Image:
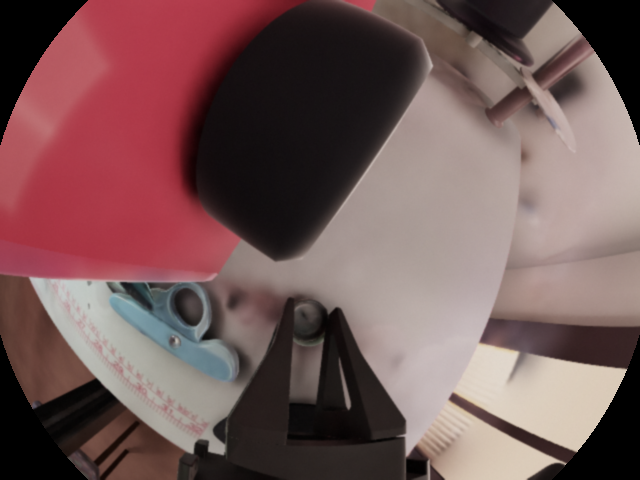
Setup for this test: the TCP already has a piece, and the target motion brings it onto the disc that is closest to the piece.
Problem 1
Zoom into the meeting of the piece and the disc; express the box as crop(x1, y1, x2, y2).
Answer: crop(250, 280, 350, 380)
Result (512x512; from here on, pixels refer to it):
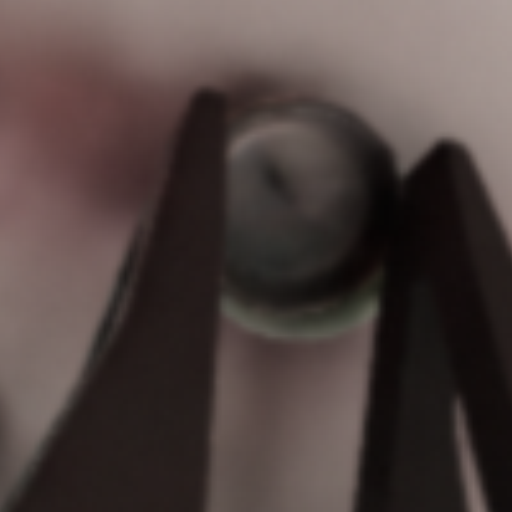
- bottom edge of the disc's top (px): (304, 341)
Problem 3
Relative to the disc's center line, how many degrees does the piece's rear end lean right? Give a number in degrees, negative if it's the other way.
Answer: 5
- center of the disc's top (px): (304, 228)
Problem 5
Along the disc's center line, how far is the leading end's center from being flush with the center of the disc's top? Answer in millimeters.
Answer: Hard to tell from nearly end-on: probably 0 to 7 mm. A look from the side would settle it.
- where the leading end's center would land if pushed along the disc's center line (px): (287, 198)
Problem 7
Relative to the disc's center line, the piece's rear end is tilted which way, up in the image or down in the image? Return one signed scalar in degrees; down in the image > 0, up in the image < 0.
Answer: 4
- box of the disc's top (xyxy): [185, 113, 420, 340]
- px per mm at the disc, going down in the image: 7.8
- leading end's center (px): (290, 203)
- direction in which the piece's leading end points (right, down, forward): [-0.25, 0.09, 0.96]
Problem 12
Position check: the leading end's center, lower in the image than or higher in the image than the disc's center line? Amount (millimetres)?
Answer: 4.0 mm higher
